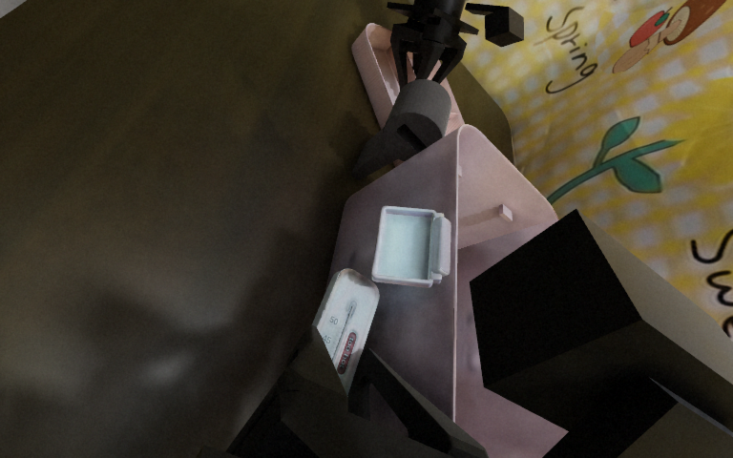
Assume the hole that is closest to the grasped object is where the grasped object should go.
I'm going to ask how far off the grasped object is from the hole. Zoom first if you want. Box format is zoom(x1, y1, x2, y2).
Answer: zoom(210, 60, 530, 380)
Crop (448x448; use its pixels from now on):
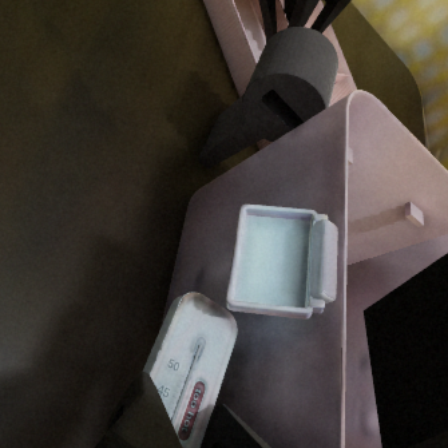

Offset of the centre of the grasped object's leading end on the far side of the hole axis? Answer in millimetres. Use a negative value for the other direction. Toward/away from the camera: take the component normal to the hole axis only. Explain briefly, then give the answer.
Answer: Leading end at [209, 304], hole at [283, 111]
Gap along the axis ≈ 141.6 mm
Pushed straight in, it lands at [280, 103]
Its miss has a component of 7.0 px nearer to the camera
Scale that way ≈ 1.41 px/mm
Offset = 7.0 / 1.41 = 5.0 mm
Answer: -5.0

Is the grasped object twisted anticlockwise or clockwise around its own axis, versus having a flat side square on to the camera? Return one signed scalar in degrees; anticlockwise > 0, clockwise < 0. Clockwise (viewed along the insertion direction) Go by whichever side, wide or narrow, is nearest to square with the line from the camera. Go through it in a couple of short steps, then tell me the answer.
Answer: Across its leading end, its midline runs from [188, 290] to [229, 317]
Square to the camera, that would run from [185, 294] to [234, 313]
So it's rolled about 26° clockwise
Answer: -26

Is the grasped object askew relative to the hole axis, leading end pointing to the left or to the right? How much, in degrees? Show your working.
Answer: Leading end at [209, 304]
30 mm back along its center line: [184, 372]
If it were straight, that would be at [186, 371]
The difference has a component of 1.5 px to the left
At about 2.65 px/mm, that's 1.5 / 2.65 = 0.6 mm
Its back end leans asin(0.6 / 30) = 1° that way, so its leading end points to the right
Answer: Right, 1°

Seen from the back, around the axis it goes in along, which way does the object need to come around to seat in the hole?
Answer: Clockwise

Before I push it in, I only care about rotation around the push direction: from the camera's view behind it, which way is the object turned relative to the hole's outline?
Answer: Counterclockwise

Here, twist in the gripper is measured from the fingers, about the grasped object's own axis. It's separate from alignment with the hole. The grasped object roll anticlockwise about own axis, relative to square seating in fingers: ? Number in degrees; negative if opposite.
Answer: -6

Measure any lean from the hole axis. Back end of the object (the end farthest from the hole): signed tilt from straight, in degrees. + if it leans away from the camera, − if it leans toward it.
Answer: 4°

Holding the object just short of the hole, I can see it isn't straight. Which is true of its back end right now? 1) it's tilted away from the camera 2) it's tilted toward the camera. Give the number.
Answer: 1
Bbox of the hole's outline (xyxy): [259, 88, 306, 132]
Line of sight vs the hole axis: 37°
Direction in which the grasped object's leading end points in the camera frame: [0.31, -0.78, 0.54]
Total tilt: 4°
